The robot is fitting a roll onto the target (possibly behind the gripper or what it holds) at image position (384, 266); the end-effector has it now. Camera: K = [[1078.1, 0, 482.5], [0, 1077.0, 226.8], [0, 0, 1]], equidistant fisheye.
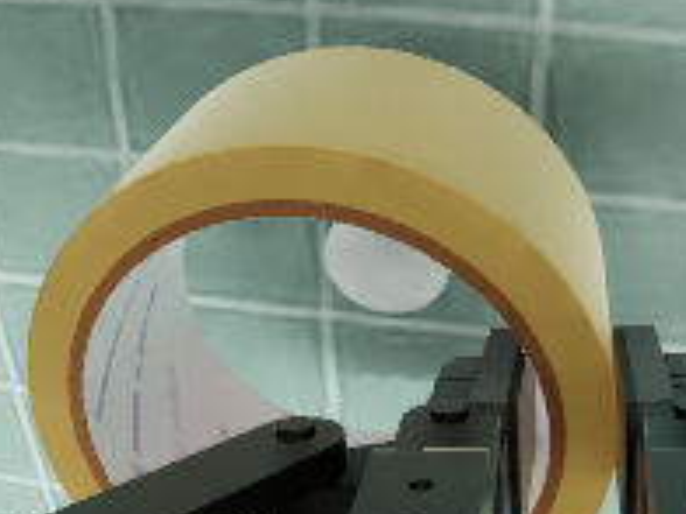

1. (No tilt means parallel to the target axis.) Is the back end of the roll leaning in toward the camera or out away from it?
toward
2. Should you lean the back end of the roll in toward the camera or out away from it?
away
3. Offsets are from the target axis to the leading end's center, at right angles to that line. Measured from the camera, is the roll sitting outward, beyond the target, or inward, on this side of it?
Inward
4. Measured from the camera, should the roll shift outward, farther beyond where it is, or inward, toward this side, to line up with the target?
Outward
